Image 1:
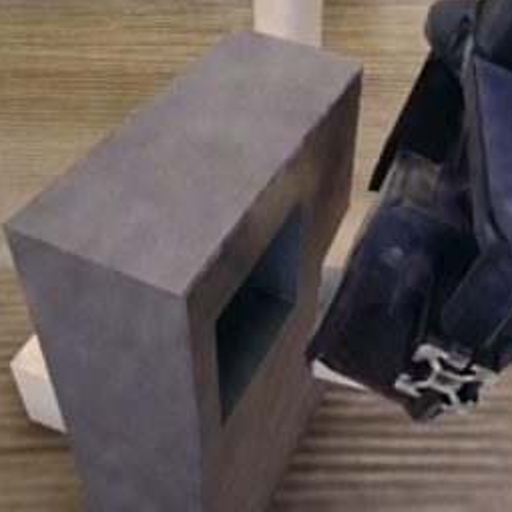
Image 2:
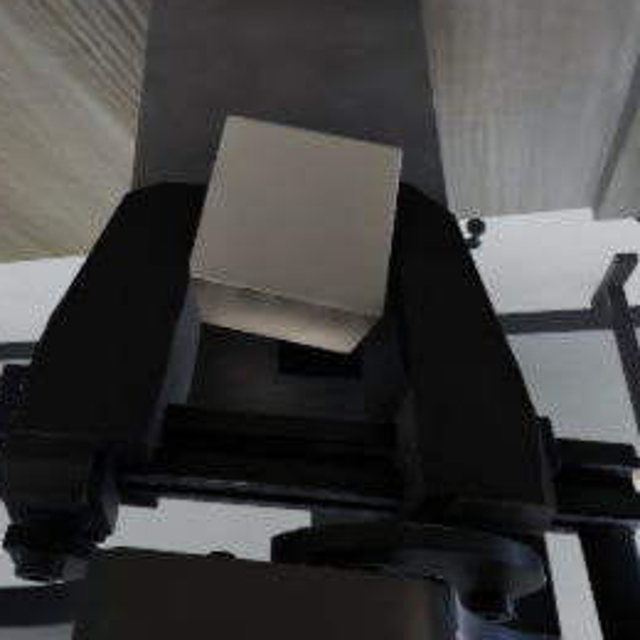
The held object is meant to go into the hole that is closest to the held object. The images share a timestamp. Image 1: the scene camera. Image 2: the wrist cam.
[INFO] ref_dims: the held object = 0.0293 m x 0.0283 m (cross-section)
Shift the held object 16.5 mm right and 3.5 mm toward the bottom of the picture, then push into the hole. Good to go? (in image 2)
Not yet. Tilt the held object's back end 7.5° right, pivoting on its leading end. Roll it 10.6° counterclockwise, as seen from its back end. Then make that move, and push it straight in.
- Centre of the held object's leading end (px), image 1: (336, 277)
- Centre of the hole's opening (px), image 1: (262, 310)
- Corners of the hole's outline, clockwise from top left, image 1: (301, 198), (296, 302), (221, 428), (214, 322)
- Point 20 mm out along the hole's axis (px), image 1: (359, 348)
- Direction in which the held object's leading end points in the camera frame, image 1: [-0.97, -0.18, 0.18]
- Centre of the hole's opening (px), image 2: (355, 298)
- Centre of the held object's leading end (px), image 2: (285, 265)
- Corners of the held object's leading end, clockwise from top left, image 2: (227, 184), (368, 213), (349, 354), (194, 321)
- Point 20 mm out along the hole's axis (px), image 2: (388, 268)
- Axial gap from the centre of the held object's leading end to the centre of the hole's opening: 8.5 mm
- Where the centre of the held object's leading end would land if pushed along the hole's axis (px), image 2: (276, 278)
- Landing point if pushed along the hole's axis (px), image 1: (298, 263)
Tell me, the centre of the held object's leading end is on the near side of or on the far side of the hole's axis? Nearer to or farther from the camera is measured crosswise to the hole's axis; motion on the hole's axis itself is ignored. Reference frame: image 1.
Far side
